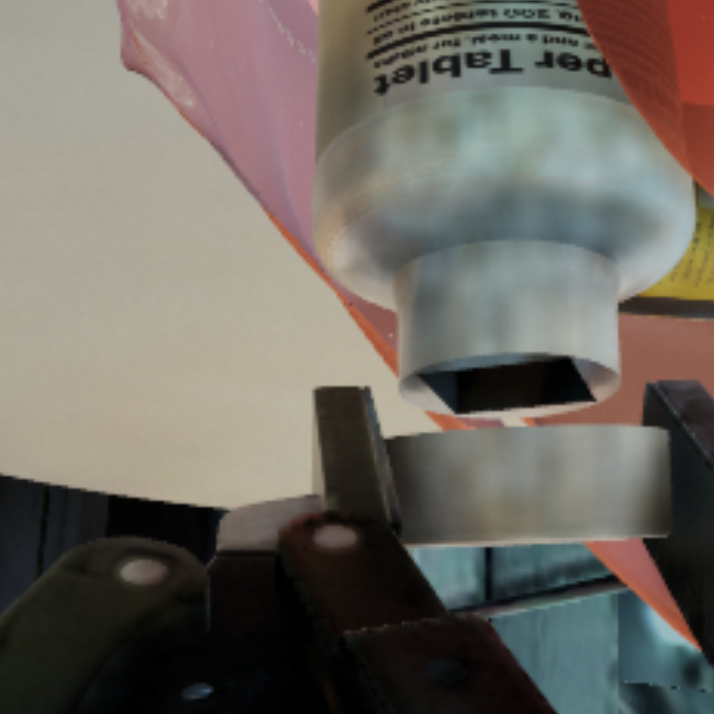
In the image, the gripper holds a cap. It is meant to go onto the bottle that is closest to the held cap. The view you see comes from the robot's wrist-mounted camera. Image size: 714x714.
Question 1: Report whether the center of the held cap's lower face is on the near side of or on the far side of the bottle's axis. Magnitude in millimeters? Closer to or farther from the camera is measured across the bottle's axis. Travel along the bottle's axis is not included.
Near side, 13 mm

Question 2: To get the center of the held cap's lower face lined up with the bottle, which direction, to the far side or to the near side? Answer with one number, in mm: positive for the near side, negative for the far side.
-13

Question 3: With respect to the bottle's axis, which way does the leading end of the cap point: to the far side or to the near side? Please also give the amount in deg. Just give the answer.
Near side, 10°

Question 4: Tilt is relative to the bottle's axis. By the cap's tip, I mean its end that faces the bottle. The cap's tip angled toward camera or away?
toward

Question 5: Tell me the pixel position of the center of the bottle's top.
(509, 388)

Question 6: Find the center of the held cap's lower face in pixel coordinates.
(513, 441)

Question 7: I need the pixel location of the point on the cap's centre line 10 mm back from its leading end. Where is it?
(516, 520)

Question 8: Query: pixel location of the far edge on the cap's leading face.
(513, 453)

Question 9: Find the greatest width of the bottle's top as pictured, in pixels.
220 px

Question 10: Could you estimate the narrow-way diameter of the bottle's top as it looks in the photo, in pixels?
65 px

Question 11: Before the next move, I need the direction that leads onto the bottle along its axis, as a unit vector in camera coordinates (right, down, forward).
[0.03, -0.92, 0.40]

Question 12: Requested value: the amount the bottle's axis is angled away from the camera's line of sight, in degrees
73°

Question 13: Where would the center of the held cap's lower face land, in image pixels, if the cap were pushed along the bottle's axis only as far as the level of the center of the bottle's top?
(511, 359)

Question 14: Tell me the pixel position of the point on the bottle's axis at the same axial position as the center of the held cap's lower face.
(511, 465)
